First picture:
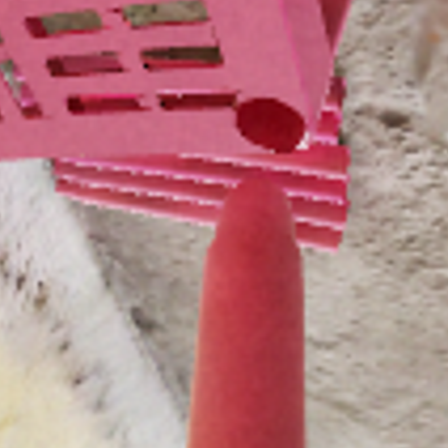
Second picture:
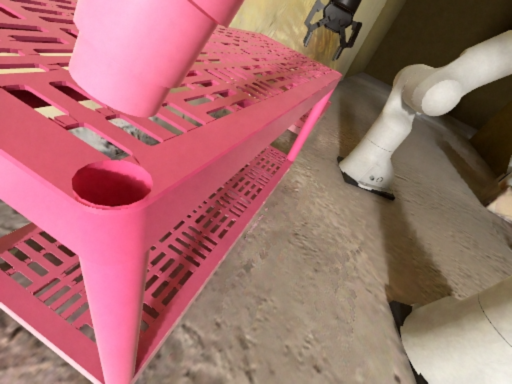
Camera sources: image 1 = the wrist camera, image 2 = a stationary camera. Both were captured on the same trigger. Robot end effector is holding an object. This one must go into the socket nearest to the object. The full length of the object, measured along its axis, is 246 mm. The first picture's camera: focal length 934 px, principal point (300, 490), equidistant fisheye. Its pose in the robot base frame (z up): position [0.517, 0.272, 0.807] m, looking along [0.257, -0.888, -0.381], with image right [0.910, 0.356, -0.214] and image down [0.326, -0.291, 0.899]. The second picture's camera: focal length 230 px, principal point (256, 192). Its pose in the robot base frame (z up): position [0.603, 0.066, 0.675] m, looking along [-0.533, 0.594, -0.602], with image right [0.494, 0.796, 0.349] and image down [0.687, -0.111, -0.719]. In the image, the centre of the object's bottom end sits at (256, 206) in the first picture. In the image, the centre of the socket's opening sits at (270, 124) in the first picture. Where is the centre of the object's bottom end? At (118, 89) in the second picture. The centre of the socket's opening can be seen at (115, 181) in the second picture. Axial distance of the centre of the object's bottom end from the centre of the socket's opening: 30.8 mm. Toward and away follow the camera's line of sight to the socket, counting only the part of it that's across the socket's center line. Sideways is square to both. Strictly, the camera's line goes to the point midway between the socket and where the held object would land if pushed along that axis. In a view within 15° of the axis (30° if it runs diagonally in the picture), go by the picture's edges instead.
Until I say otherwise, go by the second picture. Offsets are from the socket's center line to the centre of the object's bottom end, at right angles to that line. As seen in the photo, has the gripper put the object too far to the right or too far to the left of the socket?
It has put it too far to the right.
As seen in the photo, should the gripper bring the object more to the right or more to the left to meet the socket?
It should bring it more to the left.
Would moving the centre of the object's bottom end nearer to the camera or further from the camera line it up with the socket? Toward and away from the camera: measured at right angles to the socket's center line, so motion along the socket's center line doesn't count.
Further
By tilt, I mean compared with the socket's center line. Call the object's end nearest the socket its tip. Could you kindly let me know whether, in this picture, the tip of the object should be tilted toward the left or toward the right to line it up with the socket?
The tip should be tilted toward the right.
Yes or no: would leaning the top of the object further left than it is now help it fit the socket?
yes
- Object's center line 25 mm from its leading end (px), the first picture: (253, 264)
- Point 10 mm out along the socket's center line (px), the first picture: (262, 148)
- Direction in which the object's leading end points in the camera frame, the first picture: [-0.01, -0.79, 0.61]
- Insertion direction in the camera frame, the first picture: [0.21, -0.90, 0.38]
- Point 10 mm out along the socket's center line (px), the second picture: (114, 155)
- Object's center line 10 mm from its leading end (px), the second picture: (136, 48)
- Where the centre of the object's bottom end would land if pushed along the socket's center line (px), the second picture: (119, 189)
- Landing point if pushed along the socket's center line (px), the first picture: (282, 127)
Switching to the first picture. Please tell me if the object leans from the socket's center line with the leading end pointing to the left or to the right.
Left
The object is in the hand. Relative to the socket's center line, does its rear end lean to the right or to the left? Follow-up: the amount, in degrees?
8.5 degrees right
